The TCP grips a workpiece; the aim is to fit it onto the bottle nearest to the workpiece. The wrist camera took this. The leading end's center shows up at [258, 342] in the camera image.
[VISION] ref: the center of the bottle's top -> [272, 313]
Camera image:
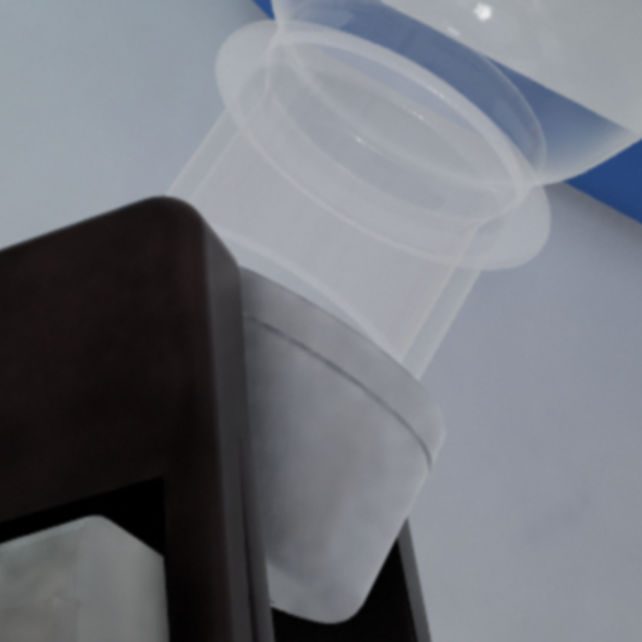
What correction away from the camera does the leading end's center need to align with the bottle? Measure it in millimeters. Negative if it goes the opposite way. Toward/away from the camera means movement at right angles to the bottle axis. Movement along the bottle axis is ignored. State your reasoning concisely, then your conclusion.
Leading end at [258, 342], bottle at [272, 313]
Gap along the axis ≈ 2.6 mm
Pushed straight on, it lands at [274, 316]
Its miss has a component of 1.1 px farther from the camera
Scale that way ≈ 3.64 px/mm
Offset = 1.1 / 3.64 = 0.3 mm
=> -0.3

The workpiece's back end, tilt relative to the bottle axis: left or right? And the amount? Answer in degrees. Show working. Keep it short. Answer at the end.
Leading end at [258, 342]
10 mm back along its center line: [201, 453]
If it were straight, that would be at [191, 447]
The difference has a component of 11.0 px right
At about 12.97 px/mm, that's 11.0 / 12.97 = 0.8 mm
Its back end leans asin(0.8 / 10) = 5° that way, so its leading end points left
=> 5 deg right

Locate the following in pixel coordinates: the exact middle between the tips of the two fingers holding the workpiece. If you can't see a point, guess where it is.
[189, 367]

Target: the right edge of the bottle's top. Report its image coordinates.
[407, 401]

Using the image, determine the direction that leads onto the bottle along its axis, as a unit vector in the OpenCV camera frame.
[0.54, -0.74, 0.40]

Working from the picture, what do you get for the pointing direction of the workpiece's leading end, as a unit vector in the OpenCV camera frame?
[0.46, -0.79, 0.40]
